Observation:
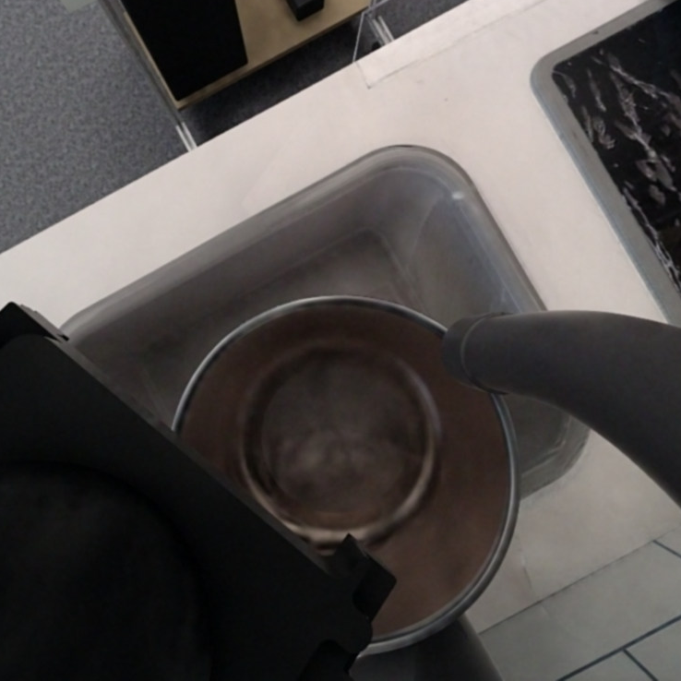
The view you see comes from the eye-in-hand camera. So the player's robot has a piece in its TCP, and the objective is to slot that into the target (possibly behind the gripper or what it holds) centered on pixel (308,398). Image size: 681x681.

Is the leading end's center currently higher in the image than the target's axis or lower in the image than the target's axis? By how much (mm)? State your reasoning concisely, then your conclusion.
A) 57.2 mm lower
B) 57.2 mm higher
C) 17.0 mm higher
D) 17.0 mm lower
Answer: Leading end at (333, 437), target at (308, 398)
Gap along the axis ≈ 7.6 mm
Pushed straight in, it lands at (332, 433)
Its miss has a component of 35.6 px toward the bottom of the picture
Scale that way ≈ 2.09 px/mm
Offset = 35.6 / 2.09 = 17.0 mm
Final answer: D
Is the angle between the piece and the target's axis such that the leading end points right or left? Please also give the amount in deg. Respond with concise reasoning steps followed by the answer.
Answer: Leading end at (333, 437)
50 mm back along its center line: (339, 471)
If it were straight, that would be at (343, 474)
The difference has a component of 4.2 px left
At about 2.98 px/mm, that's 4.2 / 2.98 = 1.4 mm
Its back end leans asin(1.4 / 50) = 2° that way, so its leading end points right
Final answer: 2 deg right
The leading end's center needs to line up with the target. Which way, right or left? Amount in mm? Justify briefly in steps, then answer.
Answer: Leading end at (333, 437), target at (308, 398)
Gap along the axis ≈ 7.6 mm
Pushed straight in, it lands at (332, 433)
Its miss has a component of 24.2 px right
Scale that way ≈ 2.08 px/mm
Offset = 24.2 / 2.08 = 11.6 mm
Final answer: 11.6 mm left
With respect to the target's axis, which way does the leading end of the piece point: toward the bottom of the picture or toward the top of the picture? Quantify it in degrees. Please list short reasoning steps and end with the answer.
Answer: Leading end at (333, 437)
50 mm back along its center line: (339, 471)
If it were straight, that would be at (343, 474)
The difference has a component of 2.1 px toward the top of the picture
At about 3.01 px/mm, that's 2.1 / 3.01 = 0.7 mm
Its back end leans asin(0.7 / 50) = 1° that way, so its leading end points toward the bottom of the picture
Final answer: 1 deg down
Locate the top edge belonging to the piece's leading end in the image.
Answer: (333, 343)
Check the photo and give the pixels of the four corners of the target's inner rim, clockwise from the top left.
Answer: (29, 357), (429, 142), (598, 440), (183, 662)
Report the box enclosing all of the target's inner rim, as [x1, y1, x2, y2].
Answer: [29, 142, 598, 662]
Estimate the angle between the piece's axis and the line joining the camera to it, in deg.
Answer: 13
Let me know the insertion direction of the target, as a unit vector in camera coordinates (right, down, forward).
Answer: [0.02, 0.04, 1.00]
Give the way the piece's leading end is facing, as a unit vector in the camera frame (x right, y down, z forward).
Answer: [0.05, 0.05, 1.00]
